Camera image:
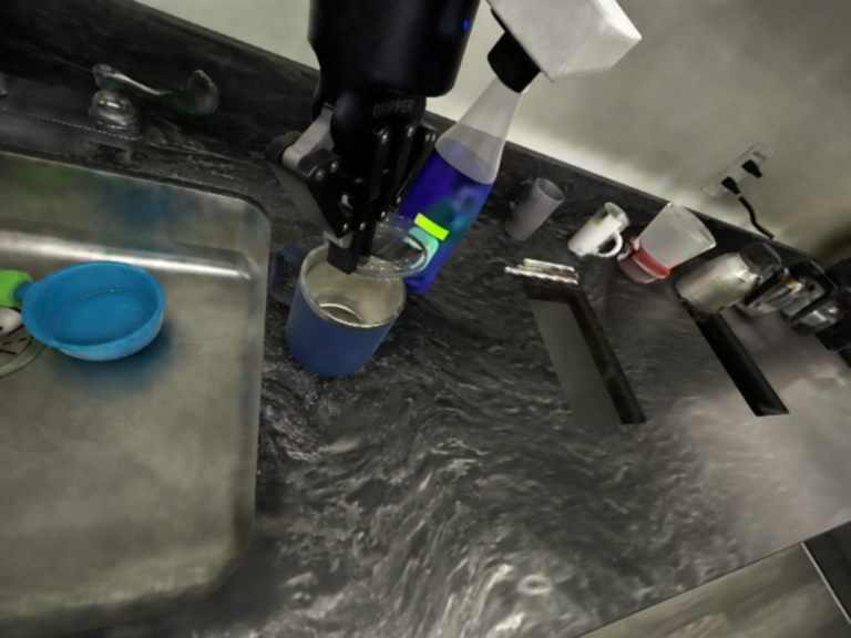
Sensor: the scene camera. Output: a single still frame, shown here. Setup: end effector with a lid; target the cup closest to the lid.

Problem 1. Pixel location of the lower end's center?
[378, 253]
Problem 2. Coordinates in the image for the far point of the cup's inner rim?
[371, 250]
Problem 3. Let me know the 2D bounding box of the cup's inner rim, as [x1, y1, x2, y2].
[305, 243, 403, 323]
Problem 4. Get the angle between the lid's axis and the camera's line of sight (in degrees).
59
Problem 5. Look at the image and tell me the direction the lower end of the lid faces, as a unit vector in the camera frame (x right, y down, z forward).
[-0.16, 0.76, 0.64]
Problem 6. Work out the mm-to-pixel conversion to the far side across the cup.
0.9
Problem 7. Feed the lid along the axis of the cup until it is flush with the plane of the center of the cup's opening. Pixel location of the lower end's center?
[372, 267]
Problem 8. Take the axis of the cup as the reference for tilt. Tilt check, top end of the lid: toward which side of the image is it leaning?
Left
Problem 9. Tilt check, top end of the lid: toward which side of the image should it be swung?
Right
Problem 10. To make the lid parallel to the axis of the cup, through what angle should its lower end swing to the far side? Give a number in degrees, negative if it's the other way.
11
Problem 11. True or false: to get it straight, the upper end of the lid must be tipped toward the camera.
True
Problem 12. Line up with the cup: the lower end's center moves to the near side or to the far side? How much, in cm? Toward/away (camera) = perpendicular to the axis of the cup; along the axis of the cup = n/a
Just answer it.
2.2 cm to the near side
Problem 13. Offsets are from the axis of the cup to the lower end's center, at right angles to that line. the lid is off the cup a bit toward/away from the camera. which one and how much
away, 22 mm
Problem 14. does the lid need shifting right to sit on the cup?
no
